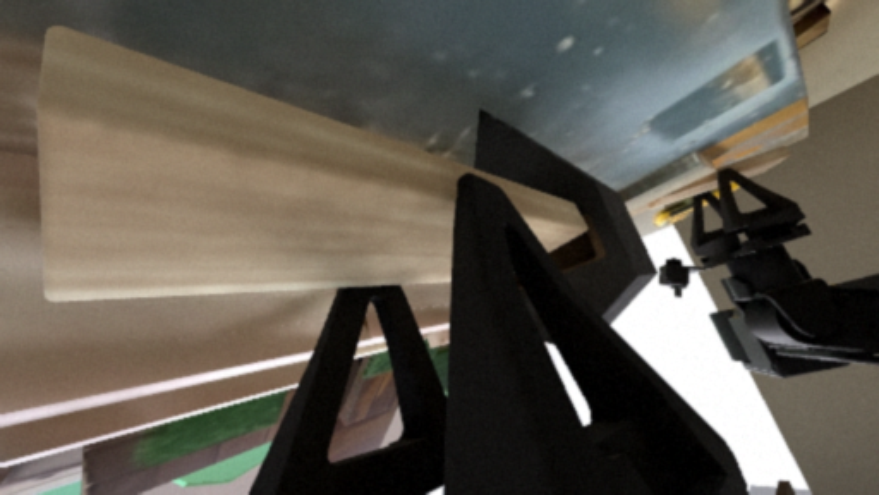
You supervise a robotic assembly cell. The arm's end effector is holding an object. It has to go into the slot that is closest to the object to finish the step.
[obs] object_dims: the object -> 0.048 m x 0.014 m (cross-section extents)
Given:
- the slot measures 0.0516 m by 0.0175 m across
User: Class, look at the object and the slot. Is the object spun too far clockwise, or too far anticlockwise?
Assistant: anticlockwise
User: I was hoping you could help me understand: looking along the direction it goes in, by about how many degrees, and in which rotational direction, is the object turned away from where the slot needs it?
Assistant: 6° counterclockwise
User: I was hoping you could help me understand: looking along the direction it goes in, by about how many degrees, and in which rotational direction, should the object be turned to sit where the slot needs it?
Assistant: 6° clockwise
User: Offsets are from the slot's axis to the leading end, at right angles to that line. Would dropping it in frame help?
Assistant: Yes
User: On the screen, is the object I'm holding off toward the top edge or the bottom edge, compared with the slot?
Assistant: top
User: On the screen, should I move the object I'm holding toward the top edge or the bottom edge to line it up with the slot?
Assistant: bottom
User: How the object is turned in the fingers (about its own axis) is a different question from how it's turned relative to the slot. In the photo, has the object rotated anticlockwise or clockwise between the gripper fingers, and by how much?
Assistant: It has rotated 6° anticlockwise between the fingers.
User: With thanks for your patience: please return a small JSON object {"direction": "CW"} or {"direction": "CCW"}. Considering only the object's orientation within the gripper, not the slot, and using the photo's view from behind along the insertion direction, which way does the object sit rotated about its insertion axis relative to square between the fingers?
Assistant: {"direction": "CCW"}
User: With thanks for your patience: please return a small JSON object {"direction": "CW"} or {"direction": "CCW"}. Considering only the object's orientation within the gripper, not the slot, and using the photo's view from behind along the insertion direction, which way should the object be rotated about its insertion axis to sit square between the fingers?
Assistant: {"direction": "CW"}
